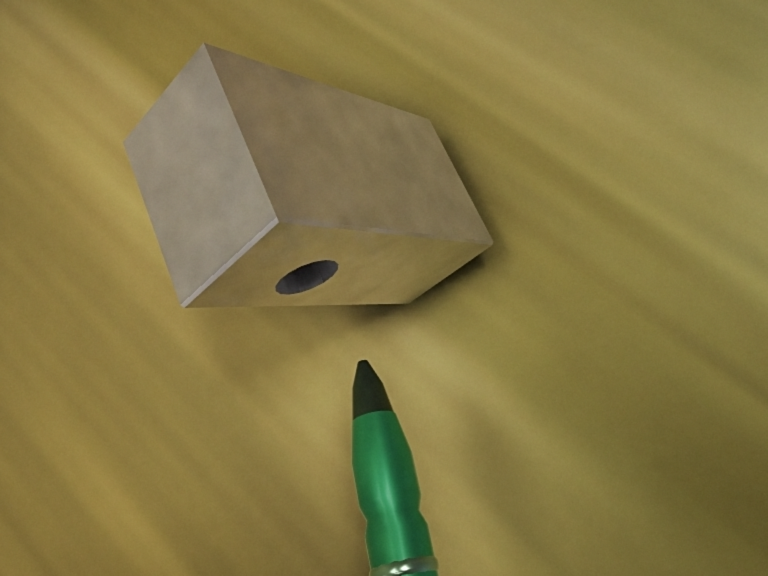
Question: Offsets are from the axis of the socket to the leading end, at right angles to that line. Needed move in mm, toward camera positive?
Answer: 1.9 mm

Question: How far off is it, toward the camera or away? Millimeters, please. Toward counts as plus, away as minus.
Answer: -1.9 mm

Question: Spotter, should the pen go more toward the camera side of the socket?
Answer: Yes

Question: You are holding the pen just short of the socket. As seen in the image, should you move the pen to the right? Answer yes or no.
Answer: No

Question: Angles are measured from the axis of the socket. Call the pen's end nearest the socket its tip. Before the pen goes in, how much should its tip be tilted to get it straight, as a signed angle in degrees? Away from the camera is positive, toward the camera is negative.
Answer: -8°

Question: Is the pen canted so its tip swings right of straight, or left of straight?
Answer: Right

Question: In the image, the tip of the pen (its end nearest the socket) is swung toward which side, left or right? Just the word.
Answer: right
